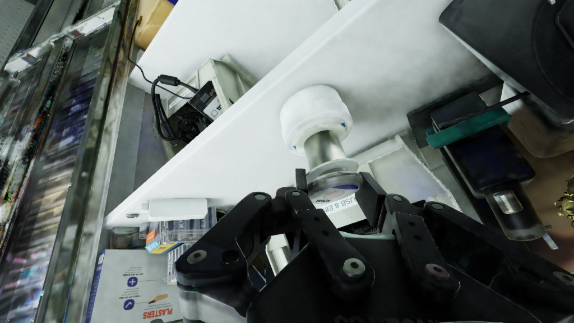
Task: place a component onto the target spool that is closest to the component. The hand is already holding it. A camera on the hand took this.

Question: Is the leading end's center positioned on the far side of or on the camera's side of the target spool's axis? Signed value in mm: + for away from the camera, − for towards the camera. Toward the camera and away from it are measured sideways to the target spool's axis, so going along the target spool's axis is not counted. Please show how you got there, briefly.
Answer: Leading end at [329, 180], target spool at [331, 175]
Gap along the axis ≈ 5.3 mm
Pushed straight on, it lands at [327, 173]
Its miss has a component of 2.9 px towards the camera
Scale that way ≈ 0.49 px/mm
Offset = 2.9 / 0.49 = 5.9 mm
So: -5.9
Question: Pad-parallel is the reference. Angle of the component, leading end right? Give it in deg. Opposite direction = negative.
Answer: -14
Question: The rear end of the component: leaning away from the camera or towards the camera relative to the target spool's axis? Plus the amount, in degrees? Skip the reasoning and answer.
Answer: 0°
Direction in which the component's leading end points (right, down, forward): [-0.20, -0.87, 0.46]
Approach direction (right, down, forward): [-0.20, -0.87, 0.46]
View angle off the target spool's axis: 69°
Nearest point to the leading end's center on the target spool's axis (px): [333, 181]
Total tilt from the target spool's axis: 0°
